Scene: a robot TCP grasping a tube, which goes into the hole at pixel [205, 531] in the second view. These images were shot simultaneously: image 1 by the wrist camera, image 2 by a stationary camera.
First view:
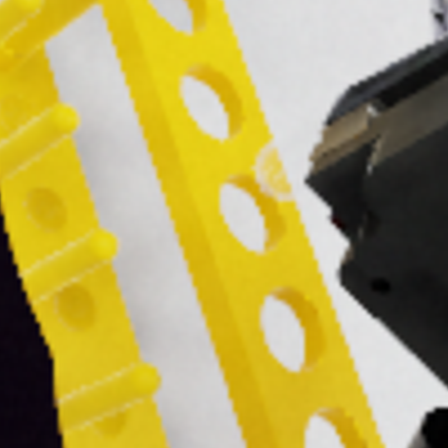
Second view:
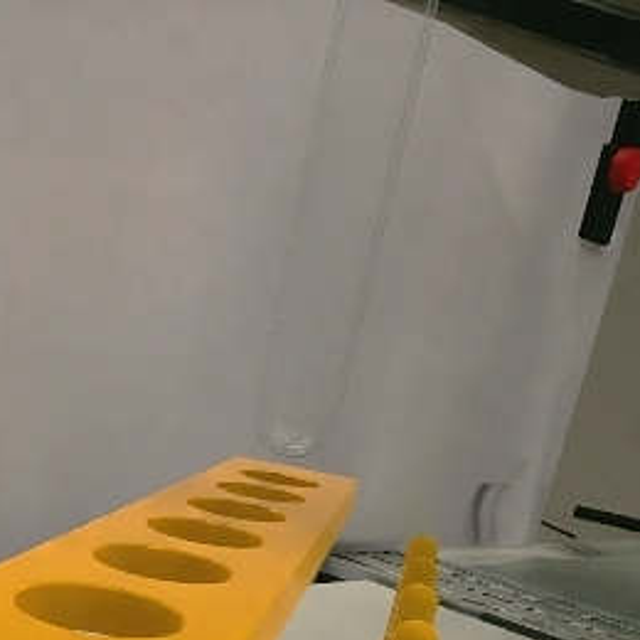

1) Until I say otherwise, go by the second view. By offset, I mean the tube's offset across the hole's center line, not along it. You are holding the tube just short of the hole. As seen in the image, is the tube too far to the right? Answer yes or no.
Yes
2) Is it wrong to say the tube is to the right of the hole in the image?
No
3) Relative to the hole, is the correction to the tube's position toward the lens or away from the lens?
Away from the lens
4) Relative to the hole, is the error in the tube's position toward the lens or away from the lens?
Toward the lens
